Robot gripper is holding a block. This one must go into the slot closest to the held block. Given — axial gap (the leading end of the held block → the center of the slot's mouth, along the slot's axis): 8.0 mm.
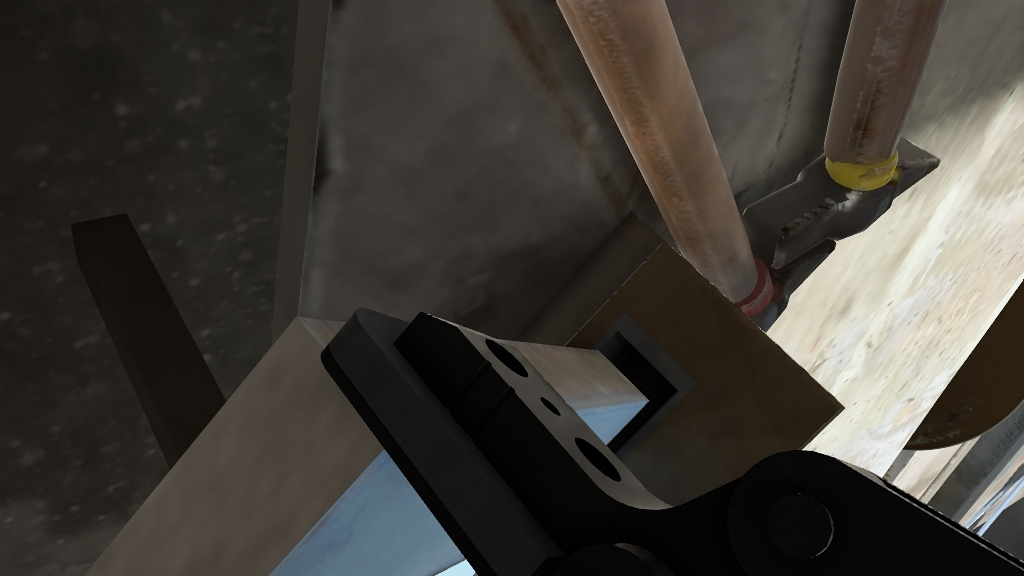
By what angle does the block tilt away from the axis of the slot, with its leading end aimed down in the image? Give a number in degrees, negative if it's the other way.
0

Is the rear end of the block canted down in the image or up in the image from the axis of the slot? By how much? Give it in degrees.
0°

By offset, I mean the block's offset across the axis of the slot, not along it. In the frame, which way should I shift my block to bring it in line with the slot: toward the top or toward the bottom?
top

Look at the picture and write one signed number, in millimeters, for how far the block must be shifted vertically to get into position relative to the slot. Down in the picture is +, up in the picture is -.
-2 mm

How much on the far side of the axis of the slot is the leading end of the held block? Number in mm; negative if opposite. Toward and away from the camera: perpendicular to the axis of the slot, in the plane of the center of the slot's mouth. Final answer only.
4

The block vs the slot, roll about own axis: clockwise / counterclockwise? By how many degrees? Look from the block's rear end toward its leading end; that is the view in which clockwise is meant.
0°
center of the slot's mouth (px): [580, 428]
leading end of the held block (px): [561, 441]
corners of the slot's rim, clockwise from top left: [618, 331], [678, 390], [543, 526], [489, 465]
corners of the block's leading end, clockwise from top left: [599, 350], [649, 400], [524, 530], [478, 479]
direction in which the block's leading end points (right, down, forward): [0.34, 0.09, 0.94]
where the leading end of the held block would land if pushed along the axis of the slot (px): [569, 439]
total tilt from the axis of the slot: 1°
